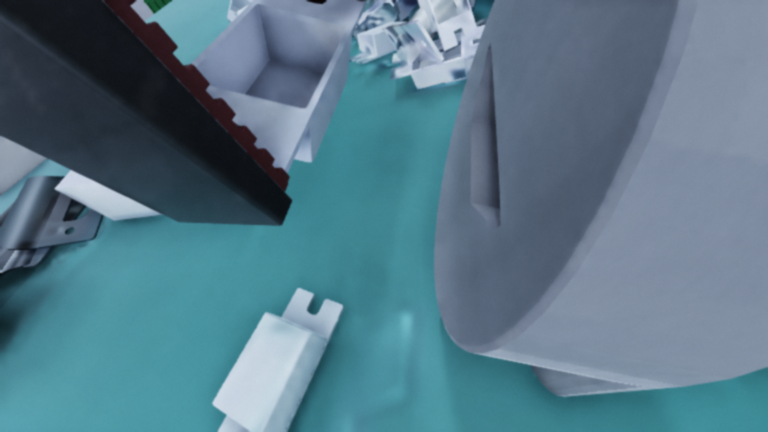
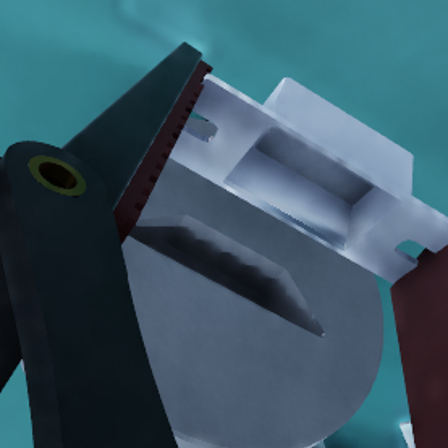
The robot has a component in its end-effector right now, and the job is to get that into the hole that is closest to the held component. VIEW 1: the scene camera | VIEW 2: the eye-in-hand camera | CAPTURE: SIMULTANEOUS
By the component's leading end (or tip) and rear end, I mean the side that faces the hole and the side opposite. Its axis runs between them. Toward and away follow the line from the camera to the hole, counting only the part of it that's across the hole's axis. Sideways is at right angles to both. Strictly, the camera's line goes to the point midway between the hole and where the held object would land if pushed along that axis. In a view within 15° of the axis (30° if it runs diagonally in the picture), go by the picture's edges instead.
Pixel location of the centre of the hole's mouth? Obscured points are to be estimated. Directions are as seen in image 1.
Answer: (481, 135)

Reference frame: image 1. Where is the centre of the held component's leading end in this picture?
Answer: (337, 92)

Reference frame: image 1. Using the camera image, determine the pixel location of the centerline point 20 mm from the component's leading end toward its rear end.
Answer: (252, 75)

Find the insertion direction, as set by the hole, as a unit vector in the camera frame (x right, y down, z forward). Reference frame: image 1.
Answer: [0.98, 0.19, -0.02]

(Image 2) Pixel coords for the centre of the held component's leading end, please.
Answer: (287, 199)

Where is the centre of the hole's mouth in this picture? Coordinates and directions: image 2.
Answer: (230, 263)

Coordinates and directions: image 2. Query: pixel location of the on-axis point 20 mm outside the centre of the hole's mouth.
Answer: (267, 223)

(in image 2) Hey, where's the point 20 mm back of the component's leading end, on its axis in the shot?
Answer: (336, 147)

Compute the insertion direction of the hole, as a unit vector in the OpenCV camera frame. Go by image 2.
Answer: [-0.50, 0.55, 0.67]

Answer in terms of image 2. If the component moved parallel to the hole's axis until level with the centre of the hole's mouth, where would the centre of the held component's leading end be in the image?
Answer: (215, 277)

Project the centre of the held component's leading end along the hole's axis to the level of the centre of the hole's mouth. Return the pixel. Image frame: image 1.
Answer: (492, 120)

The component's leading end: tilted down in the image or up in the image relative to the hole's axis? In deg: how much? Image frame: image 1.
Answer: Down, 1 deg

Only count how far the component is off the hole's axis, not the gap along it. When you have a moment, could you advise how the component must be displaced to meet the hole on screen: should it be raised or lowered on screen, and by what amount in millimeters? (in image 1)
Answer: Lowered, 3.6 mm

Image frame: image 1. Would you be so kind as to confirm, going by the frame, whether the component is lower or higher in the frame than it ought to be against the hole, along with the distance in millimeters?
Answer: Higher, 3.6 mm

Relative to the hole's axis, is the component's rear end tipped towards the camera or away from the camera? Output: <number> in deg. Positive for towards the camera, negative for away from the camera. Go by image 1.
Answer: 1

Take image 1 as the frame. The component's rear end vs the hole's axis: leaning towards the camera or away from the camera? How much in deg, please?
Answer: Towards, 1 deg

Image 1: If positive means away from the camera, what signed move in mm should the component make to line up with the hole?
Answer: +6.1 mm

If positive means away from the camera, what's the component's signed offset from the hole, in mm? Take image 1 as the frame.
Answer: -6.1 mm
